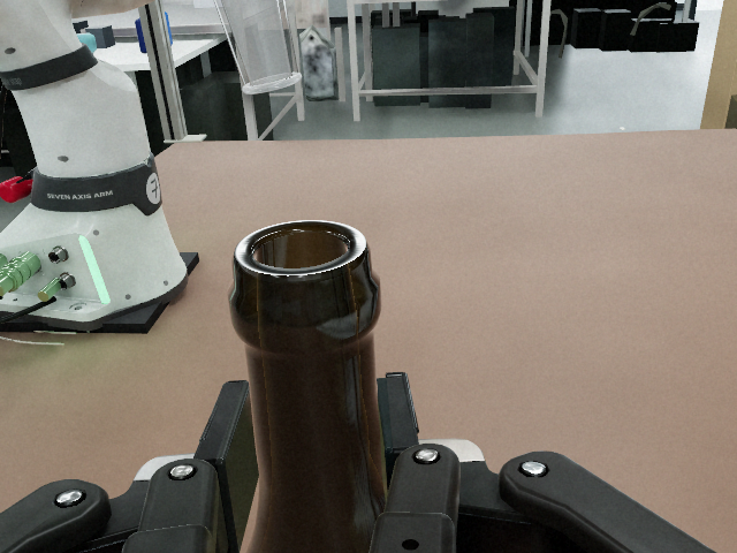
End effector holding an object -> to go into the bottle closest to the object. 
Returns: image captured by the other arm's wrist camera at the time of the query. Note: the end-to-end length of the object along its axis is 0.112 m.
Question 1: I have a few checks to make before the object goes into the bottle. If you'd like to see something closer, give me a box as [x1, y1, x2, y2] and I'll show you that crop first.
[60, 0, 450, 390]
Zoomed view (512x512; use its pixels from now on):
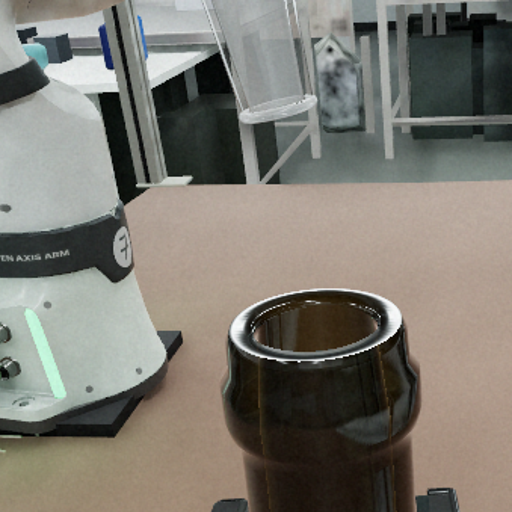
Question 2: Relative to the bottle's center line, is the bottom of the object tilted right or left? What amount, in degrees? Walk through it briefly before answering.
Bottom at (279, 114)
10 mm back along its center line: (261, 46)
If it were straight, that would be at (272, 45)
The difference has a component of 10.6 px left
At about 6.77 px/mm, that's 10.6 / 6.77 = 1.6 mm
Its top leans asin(1.6 / 10) = 9° that way, so its bottom points right
Final answer: Right, 9°
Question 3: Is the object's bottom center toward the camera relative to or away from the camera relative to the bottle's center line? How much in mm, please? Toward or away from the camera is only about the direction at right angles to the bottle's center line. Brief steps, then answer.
Bottom at (279, 114), bottle at (316, 322)
Gap along the axis ≈ 30.9 mm
Pushed straight in, it lands at (300, 299)
Its miss has a component of 25.0 px away from the camera
Scale that way ≈ 2.41 px/mm
Offset = 25.0 / 2.41 = 10.4 mm
Final answer: Away, 10.4 mm
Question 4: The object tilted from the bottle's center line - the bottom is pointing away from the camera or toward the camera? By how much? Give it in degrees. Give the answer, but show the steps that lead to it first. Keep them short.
Bottom at (279, 114)
10 mm back along its center line: (261, 46)
If it were straight, that would be at (272, 45)
The difference has a component of 0.5 px away from the camera
At about 0.85 px/mm, that's 0.5 / 0.85 = 0.6 mm
Its top leans asin(0.6 / 10) = 3° that way, so its bottom points toward the camera
Final answer: Toward, 3°
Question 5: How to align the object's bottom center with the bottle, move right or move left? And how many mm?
Right, 2.2 mm
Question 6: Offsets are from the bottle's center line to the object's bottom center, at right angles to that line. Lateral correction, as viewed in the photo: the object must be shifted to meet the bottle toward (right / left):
Right
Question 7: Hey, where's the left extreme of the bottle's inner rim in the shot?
(252, 329)
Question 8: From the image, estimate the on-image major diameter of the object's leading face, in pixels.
80 px
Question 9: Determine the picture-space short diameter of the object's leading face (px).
11 px
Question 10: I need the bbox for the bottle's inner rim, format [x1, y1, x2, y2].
[252, 297, 378, 350]
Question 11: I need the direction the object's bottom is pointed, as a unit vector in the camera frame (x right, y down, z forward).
[0.21, 0.89, 0.42]
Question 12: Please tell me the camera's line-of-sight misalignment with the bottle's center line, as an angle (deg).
66°
